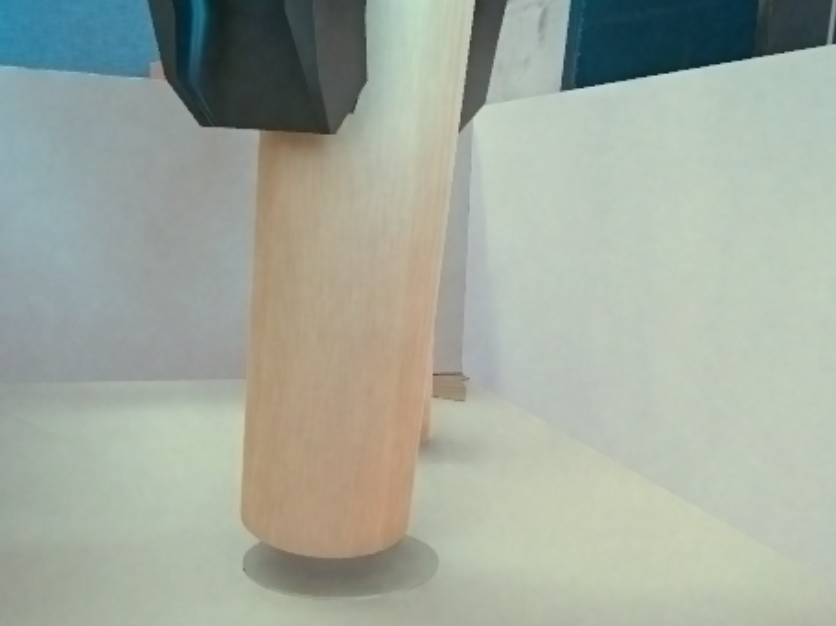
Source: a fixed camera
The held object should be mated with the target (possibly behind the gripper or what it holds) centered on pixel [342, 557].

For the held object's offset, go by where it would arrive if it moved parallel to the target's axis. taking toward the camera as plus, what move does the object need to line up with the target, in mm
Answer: +2 mm
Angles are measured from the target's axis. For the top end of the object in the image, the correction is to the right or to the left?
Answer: left
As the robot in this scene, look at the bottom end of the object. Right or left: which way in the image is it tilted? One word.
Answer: left
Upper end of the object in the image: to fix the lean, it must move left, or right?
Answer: left
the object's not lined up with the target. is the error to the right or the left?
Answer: to the left
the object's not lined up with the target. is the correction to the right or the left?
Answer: to the right
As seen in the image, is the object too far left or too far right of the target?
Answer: Too far left
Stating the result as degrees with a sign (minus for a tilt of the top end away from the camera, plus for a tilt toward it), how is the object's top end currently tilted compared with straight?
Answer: +9°
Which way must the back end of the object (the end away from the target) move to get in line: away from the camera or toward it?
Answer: Away from the camera
